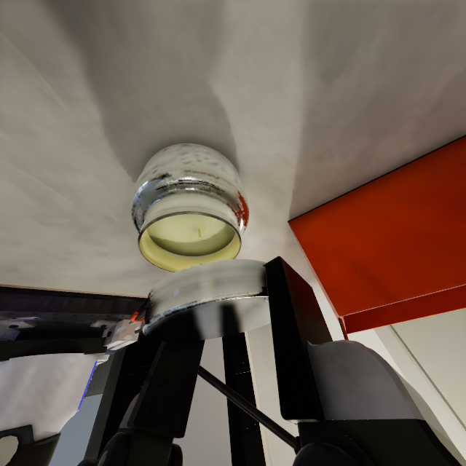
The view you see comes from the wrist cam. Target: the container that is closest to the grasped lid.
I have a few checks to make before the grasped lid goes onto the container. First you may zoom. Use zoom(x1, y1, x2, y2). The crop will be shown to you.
zoom(90, 120, 370, 400)
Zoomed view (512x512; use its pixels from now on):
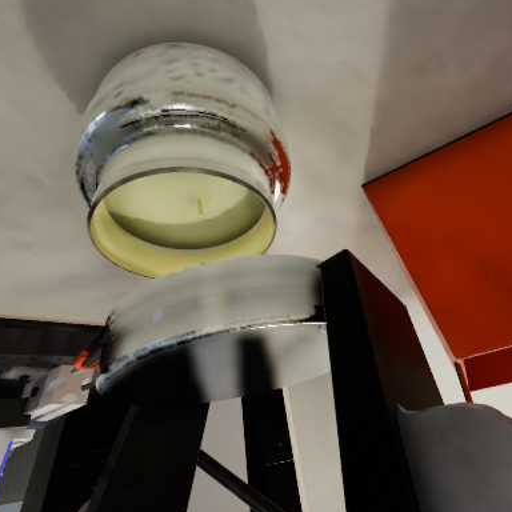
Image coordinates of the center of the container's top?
(189, 238)
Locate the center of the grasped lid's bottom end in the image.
(239, 319)
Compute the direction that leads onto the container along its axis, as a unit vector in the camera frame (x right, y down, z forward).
[-0.14, -0.74, 0.66]
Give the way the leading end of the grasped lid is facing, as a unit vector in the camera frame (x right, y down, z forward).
[-0.17, -0.73, 0.66]
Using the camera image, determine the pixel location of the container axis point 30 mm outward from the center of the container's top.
(185, 333)
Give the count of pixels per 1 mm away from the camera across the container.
1.8
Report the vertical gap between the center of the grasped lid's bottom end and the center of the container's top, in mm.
28.0
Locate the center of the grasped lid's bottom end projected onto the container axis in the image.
(185, 325)
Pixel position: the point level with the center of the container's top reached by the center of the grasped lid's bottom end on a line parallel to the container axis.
(231, 235)
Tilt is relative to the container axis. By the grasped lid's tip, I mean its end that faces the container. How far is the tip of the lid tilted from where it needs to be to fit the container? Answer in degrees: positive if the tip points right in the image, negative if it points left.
-2°
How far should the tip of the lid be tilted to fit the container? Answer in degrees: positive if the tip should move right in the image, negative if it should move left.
+2°
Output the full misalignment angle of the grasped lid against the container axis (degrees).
2
